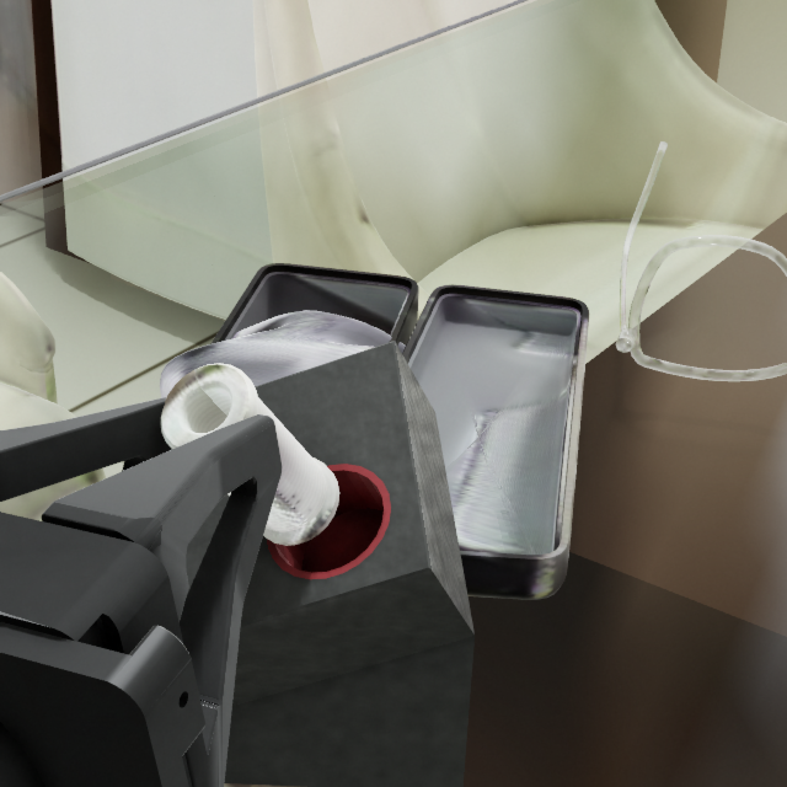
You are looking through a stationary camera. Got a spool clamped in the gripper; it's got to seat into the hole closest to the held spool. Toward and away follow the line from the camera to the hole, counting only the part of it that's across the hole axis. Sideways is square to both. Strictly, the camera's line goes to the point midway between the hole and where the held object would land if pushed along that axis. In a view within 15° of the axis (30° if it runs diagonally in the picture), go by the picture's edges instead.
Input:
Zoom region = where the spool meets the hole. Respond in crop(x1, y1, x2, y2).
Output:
crop(70, 260, 460, 650)
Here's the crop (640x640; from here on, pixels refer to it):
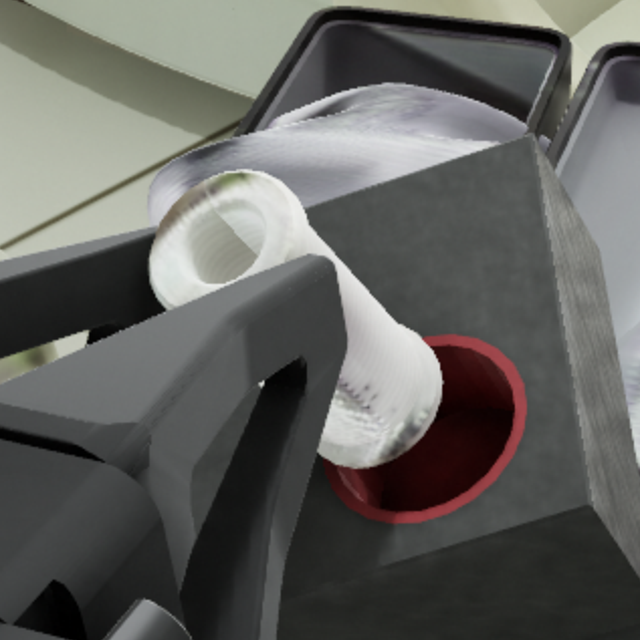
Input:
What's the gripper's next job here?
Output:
Swing the spool's rear end 5° right and 6° farther from the camera, pivoting on its leading end. Move the spool 3.3 mm right and 6.7 mm closer to the camera. Then slide it straight in.
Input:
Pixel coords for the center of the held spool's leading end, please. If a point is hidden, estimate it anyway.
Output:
[374, 399]
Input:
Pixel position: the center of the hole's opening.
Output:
[423, 427]
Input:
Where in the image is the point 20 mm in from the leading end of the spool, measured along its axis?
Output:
[315, 341]
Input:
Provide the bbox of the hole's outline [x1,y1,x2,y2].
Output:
[333, 344, 515, 512]
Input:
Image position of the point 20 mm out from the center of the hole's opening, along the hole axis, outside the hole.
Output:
[368, 351]
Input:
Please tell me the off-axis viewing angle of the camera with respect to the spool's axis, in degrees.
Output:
34
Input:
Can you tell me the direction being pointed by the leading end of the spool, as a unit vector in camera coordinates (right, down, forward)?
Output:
[0.35, 0.45, 0.82]
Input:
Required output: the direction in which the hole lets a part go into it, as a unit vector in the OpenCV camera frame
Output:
[0.34, 0.57, 0.75]
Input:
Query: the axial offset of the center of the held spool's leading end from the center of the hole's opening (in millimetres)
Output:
3.2
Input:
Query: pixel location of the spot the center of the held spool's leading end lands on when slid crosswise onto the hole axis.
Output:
[415, 415]
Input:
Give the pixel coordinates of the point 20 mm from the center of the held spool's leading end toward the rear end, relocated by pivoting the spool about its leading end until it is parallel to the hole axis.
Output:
[317, 323]
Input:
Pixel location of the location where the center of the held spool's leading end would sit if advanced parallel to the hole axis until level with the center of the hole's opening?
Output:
[382, 411]
